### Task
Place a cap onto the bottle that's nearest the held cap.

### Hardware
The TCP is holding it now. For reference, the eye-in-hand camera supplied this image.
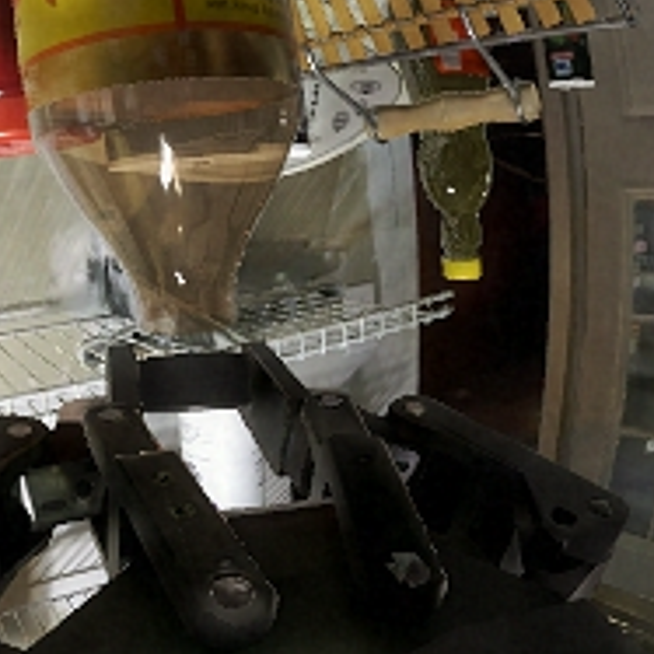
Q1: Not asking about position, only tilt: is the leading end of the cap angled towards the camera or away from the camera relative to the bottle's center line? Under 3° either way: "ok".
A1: away
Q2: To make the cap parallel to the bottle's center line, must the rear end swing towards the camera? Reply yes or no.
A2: no
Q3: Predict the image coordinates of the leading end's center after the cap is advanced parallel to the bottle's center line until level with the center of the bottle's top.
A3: [190, 325]
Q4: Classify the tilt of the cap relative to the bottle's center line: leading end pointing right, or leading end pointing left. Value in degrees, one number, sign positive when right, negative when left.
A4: 0
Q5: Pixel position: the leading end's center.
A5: [192, 357]
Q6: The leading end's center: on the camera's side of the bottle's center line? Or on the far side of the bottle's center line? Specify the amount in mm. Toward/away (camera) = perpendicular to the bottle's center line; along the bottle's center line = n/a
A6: Can't tell exactly from this view: probably between 9.0 mm to the camera's side and 9.0 mm to the far side. I'd look again from closer, or from another side.
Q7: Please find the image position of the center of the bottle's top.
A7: [187, 323]
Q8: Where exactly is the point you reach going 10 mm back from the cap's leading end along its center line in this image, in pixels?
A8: [194, 396]
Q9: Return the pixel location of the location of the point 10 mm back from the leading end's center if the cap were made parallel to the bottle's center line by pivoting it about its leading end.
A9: [194, 393]
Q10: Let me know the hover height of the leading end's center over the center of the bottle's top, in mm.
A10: 8.4
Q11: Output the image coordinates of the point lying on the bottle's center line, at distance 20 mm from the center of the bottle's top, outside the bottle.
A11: [191, 396]
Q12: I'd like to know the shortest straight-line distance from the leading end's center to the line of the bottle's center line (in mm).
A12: 3.1
